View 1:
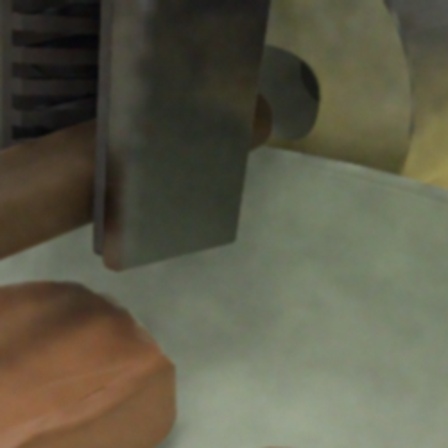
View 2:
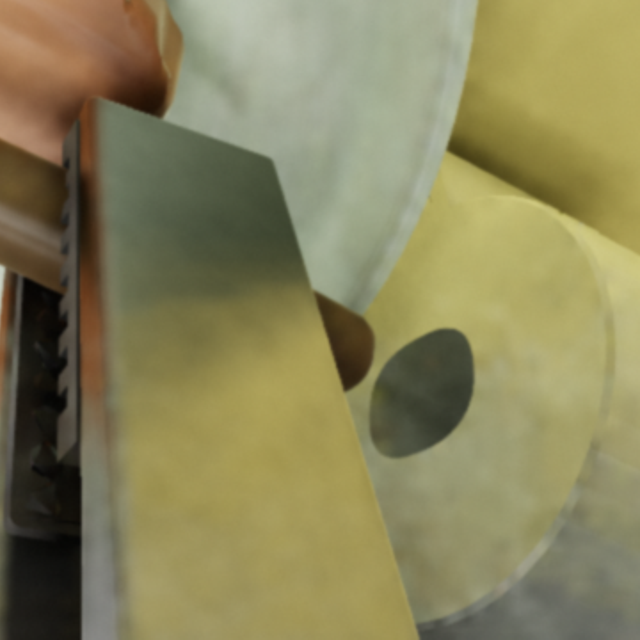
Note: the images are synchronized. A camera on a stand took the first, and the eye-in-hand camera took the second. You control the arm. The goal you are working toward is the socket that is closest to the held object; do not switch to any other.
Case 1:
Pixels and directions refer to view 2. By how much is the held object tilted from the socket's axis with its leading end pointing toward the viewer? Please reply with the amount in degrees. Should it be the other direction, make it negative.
0
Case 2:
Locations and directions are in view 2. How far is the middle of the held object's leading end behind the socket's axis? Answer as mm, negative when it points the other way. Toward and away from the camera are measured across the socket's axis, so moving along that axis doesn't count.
1.8
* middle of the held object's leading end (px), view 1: [251, 111]
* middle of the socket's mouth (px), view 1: [275, 92]
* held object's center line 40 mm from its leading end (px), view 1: [59, 180]
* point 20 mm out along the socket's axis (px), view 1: [197, 118]
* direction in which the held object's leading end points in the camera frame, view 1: [0.62, -0.38, 0.69]
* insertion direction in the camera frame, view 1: [0.62, -0.37, 0.70]
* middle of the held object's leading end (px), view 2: [353, 366]
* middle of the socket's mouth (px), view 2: [418, 392]
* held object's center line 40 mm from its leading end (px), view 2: [55, 230]
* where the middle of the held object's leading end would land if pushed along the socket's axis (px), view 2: [409, 390]
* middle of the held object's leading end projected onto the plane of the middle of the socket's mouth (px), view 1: [282, 100]
